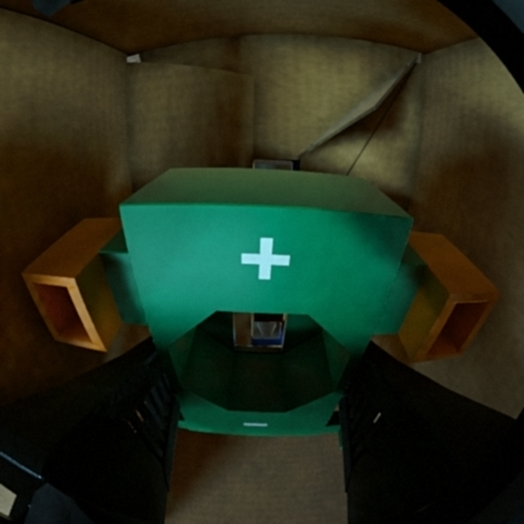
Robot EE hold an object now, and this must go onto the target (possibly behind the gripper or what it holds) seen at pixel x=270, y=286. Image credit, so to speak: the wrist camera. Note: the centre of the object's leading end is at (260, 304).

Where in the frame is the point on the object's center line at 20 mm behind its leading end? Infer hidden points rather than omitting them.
(259, 344)
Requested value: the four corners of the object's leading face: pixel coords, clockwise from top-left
(169, 168), (363, 177), (313, 378), (199, 373)
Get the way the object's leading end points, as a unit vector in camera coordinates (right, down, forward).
[0.01, -0.53, 0.85]
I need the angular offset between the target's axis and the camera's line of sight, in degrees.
32.5
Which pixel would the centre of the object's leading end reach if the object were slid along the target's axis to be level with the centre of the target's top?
(260, 280)
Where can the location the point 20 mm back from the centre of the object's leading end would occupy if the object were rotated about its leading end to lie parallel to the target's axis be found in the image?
(259, 341)
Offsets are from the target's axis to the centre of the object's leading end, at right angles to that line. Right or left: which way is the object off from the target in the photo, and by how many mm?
Left, 4.1 mm
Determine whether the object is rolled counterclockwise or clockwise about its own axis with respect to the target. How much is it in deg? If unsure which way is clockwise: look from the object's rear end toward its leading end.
0.8° clockwise
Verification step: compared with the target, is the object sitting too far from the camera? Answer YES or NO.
NO
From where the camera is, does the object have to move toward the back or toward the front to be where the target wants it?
back
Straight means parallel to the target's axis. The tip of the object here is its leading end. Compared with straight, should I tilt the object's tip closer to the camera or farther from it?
Farther from the camera.
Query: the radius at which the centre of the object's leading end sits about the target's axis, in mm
5.3
